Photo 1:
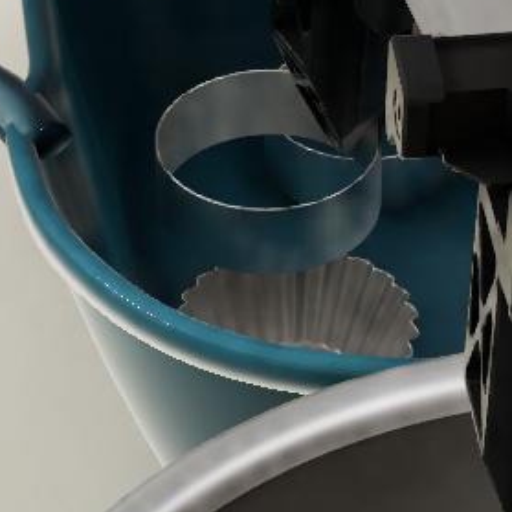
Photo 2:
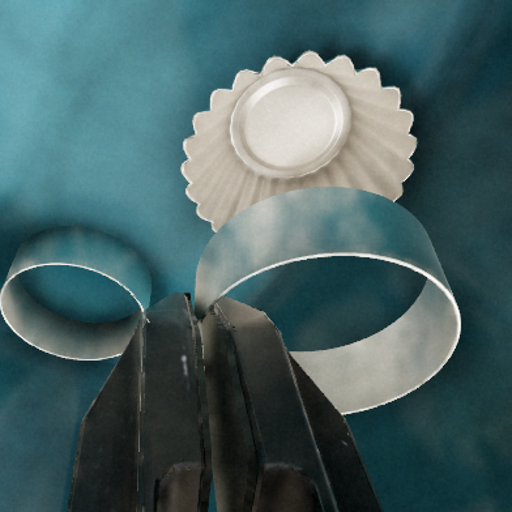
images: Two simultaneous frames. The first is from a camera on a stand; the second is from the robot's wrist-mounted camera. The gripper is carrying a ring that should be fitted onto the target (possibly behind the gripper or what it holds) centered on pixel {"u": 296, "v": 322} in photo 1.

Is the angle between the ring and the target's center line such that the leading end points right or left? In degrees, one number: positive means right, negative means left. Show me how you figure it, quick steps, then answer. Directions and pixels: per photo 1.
Leading end at (269, 202)
10 mm back along its center line: (268, 165)
If it were straight, that would be at (269, 164)
The difference has a component of 0.6 px left
At about 4.76 px/mm, that's 0.6 / 4.76 = 0.1 mm
Its tail end leans asin(0.1 / 10) = 1° that way, so its leading end points right
Answer: +1
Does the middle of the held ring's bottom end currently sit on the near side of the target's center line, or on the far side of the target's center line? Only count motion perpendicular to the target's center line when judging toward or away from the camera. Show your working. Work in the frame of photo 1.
Photo 1: leading end at (269, 202), target at (296, 322)
Photo 2: leading end at (310, 282), target at (296, 170)
Let g be the gap along the axis, d the offset away from photo 1's camera, and s the offset to the right in photo 1
s ≈ -5.7 mm
In photo 1 it looks 25.5 mm out along the axis: 0.75 g + 0.66 d = 25.5
In photo 2 it looks -0.1 mm across the axis (right is positive): -0.77 d - 0.64 s = -0.1
Solving: g = 29.7 mm, d = 4.9 mm
Answer: Far side
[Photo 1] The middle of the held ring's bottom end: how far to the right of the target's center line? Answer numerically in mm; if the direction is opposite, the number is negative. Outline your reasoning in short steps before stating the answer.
Leading end at (269, 202), target at (296, 322)
Gap along the axis ≈ 29.7 mm
Pushed straight on, it lands at (270, 307)
Its miss has a component of 26.0 px left
Scale that way ≈ 4.57 px/mm
Offset = 26.0 / 4.57 = 5.7 mm
Answer: -5.7
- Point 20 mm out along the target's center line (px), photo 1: (296, 251)
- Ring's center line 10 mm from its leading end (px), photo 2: (316, 319)
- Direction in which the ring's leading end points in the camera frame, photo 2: [0.04, -0.73, 0.69]
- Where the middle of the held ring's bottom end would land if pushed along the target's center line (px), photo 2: (299, 196)
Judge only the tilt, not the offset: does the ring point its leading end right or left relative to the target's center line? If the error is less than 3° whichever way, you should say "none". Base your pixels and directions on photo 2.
none
